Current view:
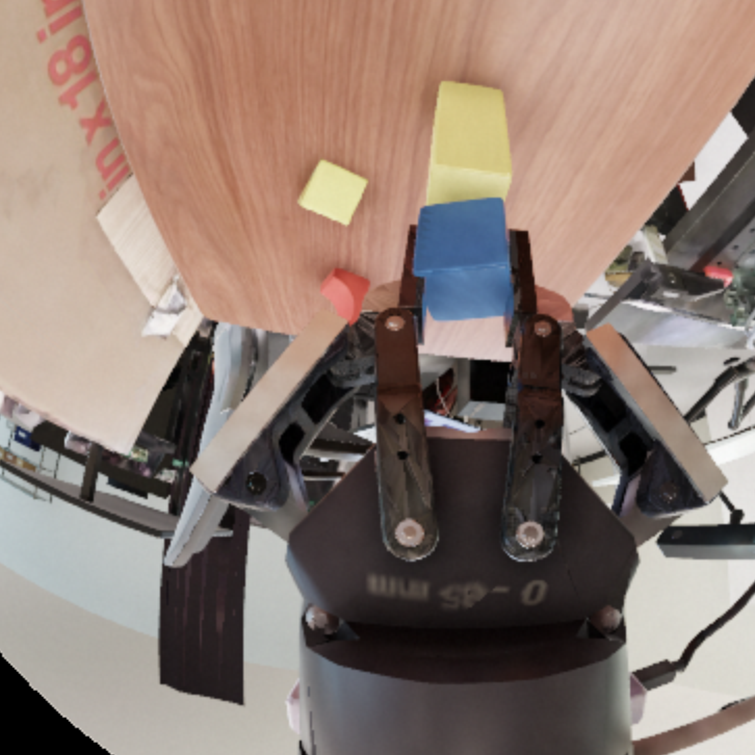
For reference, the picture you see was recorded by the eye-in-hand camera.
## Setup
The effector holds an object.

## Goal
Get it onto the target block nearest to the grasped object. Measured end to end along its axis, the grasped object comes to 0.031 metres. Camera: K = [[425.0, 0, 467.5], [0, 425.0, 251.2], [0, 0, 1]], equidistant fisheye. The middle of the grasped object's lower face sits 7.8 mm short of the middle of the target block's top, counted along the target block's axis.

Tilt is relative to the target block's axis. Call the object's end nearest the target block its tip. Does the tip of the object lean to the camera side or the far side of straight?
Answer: It leans to the far side, by 3°.
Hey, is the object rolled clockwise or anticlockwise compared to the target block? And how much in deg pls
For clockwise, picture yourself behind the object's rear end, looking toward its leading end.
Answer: Anticlockwise, 19°
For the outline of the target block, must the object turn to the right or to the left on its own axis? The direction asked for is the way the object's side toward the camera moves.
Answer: Right
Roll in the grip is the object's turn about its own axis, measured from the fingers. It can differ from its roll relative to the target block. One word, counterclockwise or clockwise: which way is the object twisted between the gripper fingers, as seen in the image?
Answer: counterclockwise
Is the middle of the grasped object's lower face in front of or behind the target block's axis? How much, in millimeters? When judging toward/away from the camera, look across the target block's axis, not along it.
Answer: Behind, 7.3 mm
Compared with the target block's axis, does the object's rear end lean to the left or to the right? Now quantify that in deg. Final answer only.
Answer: 0°
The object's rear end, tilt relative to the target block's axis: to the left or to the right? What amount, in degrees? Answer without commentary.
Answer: 0°
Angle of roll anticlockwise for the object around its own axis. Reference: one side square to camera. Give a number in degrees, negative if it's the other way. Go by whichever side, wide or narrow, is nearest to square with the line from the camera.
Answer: 9
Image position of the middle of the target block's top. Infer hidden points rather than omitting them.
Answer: (466, 200)
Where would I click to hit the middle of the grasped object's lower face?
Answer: (467, 228)
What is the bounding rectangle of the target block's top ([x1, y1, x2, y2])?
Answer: [423, 166, 514, 229]
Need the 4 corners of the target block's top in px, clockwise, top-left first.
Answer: (432, 166), (514, 177), (495, 229), (423, 221)
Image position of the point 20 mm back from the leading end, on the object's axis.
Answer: (467, 270)
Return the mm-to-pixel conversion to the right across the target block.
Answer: 2.7
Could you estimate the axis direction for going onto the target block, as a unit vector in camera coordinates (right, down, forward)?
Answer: [0.00, -0.80, 0.60]
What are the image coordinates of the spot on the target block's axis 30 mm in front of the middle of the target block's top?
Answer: (466, 266)
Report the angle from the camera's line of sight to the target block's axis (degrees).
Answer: 46°
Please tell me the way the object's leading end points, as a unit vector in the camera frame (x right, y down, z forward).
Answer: [0.00, -0.76, 0.65]
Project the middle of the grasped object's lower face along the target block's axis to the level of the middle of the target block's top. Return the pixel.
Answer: (467, 213)
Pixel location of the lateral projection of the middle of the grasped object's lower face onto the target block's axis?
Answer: (466, 215)
